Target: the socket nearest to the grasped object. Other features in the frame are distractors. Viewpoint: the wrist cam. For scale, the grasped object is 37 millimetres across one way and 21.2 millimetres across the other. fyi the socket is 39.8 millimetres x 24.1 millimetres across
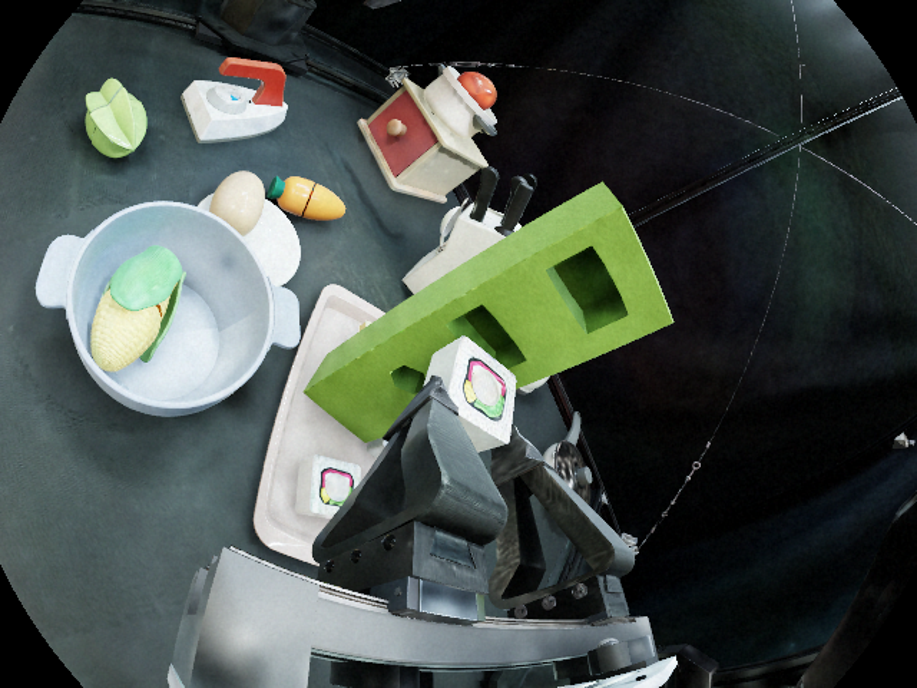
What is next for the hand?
Tilt the grasped object's back end 8° to the near side, pivoting on its leading end. Turn it 7° clockwise, as seen from its back end. Move the grasped object 3.4 mm right and 3.0 mm to the near side. Then push it straight in.
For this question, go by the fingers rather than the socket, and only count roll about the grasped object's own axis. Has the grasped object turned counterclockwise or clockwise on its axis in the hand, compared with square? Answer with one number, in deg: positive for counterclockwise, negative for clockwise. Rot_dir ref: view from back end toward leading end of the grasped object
1
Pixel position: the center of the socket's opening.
[487, 342]
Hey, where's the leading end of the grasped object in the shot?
[476, 364]
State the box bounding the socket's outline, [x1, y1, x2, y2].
[444, 303, 528, 376]
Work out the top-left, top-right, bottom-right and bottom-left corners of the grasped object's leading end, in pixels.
[434, 351], [463, 333], [516, 376], [486, 389]
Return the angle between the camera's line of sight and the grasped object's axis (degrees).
51
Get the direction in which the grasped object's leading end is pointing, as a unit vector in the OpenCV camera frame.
[0.18, -0.73, 0.66]
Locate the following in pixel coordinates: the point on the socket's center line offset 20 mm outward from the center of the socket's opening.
[482, 370]
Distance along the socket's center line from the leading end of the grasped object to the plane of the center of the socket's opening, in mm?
13.5 mm
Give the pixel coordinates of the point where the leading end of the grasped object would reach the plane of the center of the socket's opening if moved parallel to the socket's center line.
[479, 345]
